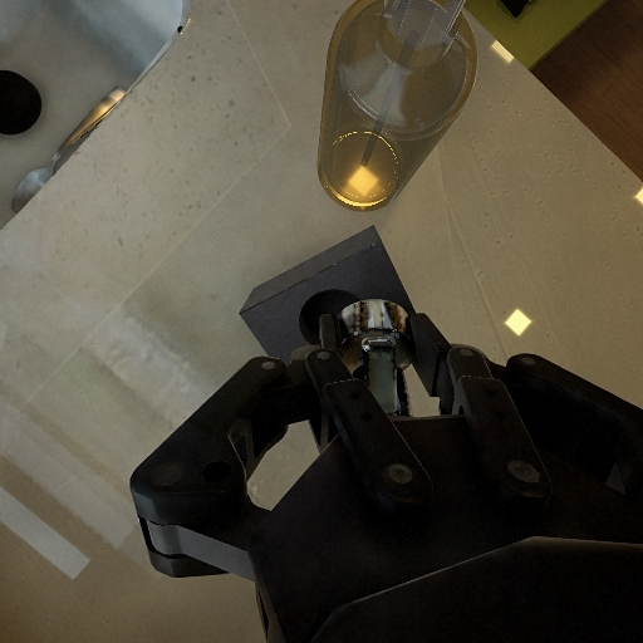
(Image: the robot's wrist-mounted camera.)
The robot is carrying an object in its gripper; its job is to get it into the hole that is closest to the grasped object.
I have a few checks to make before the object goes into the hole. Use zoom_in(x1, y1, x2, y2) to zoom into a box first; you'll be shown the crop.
zoom_in(310, 240, 520, 450)
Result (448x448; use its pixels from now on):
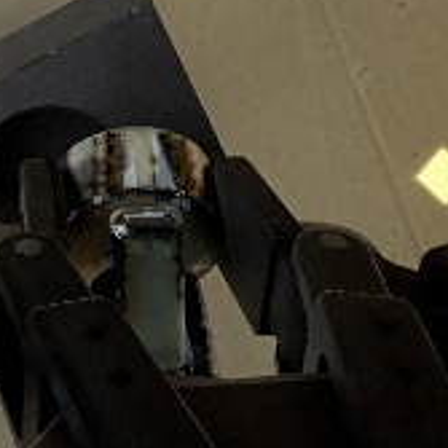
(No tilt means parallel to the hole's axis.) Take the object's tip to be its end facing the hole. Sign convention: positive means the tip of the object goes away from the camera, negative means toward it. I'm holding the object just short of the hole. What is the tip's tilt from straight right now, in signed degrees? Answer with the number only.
-21
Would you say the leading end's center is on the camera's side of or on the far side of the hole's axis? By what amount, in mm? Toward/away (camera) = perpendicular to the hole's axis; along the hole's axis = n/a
Camera's side, 4 mm
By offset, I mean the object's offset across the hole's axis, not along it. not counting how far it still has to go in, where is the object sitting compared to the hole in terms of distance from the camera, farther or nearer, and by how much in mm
nearer, 4 mm
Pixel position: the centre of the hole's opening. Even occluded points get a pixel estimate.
(51, 176)
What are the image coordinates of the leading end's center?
(129, 183)
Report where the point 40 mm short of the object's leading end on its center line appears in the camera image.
(147, 338)
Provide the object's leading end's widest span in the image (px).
163 px
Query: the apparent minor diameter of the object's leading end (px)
110 px
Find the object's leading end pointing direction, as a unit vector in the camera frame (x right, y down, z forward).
[0.01, -0.72, 0.69]
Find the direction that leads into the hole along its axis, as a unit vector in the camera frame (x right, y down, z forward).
[0.04, -0.43, 0.90]
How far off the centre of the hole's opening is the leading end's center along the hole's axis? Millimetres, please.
15 mm
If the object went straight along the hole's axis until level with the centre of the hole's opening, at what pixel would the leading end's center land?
(124, 155)
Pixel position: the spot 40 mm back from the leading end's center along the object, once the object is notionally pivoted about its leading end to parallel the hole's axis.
(149, 281)
